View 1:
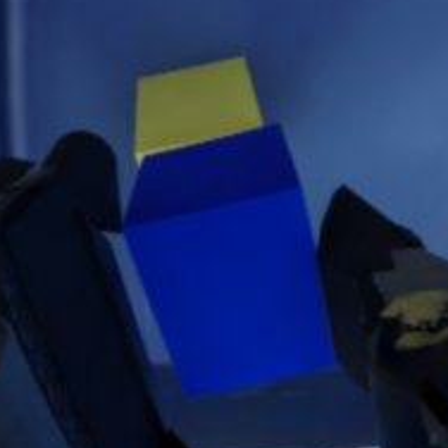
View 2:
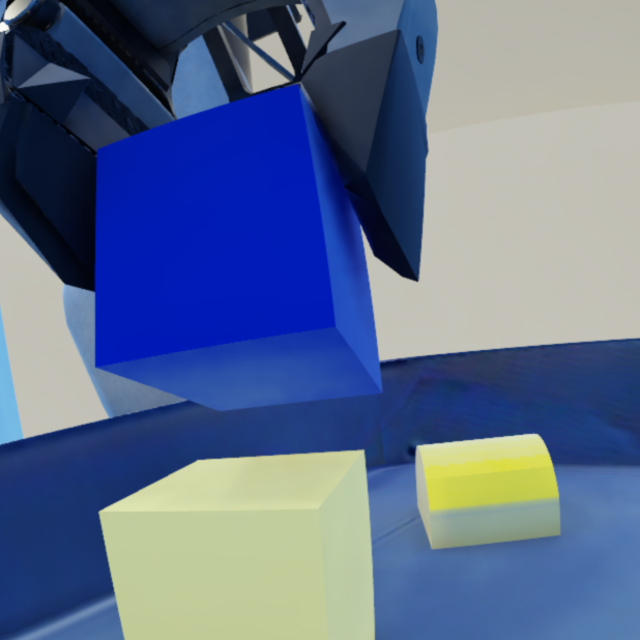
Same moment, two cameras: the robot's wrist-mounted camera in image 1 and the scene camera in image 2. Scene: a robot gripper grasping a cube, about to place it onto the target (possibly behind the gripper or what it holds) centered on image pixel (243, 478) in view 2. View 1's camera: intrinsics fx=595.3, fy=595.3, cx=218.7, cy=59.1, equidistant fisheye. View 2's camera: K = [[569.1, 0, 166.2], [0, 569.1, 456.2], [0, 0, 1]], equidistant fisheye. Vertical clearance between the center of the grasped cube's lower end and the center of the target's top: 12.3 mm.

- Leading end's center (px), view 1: [233, 219]
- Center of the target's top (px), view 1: [212, 191]
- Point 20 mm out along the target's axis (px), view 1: [220, 257]
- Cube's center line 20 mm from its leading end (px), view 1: [236, 271]
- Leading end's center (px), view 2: [261, 380]
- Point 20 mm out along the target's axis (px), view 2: [220, 326]
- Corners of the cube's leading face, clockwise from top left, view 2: [95, 367], [335, 326], [382, 393], [219, 411]
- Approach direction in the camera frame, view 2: [0.16, 0.97, 0.16]
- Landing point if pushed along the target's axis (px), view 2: [274, 472]
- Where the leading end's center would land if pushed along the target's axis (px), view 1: [227, 181]
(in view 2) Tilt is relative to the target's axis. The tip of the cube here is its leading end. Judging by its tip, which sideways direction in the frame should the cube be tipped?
Right
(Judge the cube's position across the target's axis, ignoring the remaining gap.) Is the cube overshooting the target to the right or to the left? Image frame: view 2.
right
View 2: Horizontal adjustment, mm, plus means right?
-4.2 mm
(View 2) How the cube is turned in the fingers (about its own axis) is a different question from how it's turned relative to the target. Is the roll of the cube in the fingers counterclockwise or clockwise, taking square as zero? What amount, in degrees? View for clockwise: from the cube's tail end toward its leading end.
Counterclockwise, 1°
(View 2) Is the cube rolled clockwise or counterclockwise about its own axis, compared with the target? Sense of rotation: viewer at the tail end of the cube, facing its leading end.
Counterclockwise
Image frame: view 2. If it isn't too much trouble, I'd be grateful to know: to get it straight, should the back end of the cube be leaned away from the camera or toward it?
Toward
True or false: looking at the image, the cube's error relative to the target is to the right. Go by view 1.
True
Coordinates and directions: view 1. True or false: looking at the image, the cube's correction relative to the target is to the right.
False
